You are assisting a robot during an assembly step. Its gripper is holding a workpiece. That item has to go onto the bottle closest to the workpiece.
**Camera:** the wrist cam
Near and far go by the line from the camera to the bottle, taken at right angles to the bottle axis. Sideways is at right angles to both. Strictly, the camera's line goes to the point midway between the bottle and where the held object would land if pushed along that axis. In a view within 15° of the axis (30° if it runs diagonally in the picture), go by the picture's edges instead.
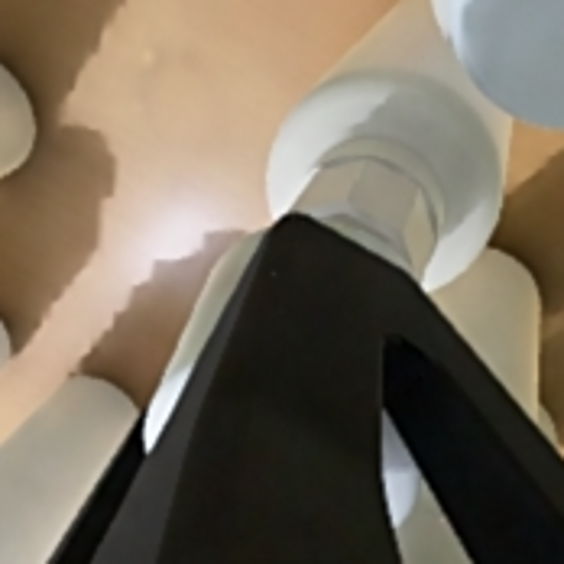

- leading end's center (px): (315, 322)
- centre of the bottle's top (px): (338, 276)
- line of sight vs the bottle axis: 29 degrees
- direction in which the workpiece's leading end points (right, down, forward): [0.16, -0.59, 0.79]
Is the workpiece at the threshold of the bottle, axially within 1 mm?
no
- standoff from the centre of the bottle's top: 12.5 mm
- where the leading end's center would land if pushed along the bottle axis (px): (340, 273)
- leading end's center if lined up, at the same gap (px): (313, 327)
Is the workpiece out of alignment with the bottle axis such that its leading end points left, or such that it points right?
left
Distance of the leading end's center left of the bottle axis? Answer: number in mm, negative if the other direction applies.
-0.1
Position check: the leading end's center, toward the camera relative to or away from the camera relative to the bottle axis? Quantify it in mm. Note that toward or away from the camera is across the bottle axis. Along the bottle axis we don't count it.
0.6 mm toward
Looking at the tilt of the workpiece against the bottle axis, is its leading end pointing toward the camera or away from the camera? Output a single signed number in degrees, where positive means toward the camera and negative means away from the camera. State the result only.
+1
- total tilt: 7 degrees
